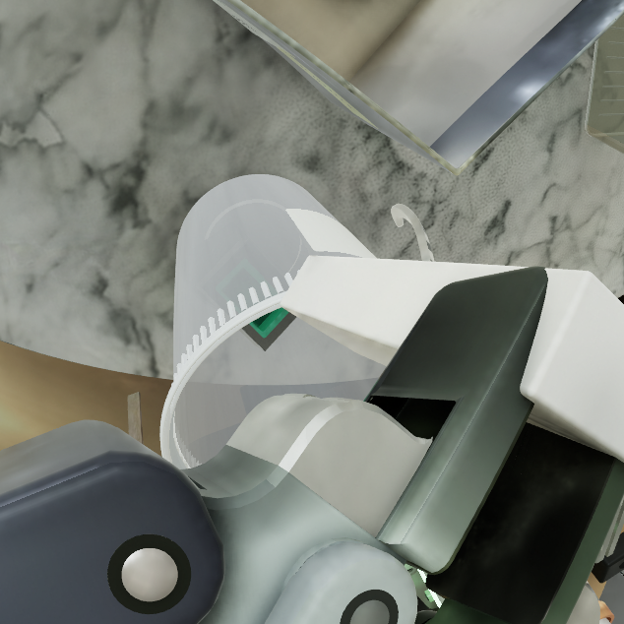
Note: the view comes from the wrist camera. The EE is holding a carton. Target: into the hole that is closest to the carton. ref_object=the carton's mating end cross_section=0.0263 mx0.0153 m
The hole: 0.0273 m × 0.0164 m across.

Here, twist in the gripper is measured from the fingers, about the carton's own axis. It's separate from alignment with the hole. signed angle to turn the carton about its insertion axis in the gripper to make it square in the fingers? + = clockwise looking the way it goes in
+13°
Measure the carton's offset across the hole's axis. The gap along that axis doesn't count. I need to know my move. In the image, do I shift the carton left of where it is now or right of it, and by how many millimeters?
Right of it, 5.3 mm
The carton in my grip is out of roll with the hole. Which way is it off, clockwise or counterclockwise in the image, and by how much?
Counterclockwise, by 14°.
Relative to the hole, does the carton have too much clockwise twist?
No.
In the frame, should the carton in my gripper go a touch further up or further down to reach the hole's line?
down
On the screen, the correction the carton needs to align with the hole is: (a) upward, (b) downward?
(b) downward
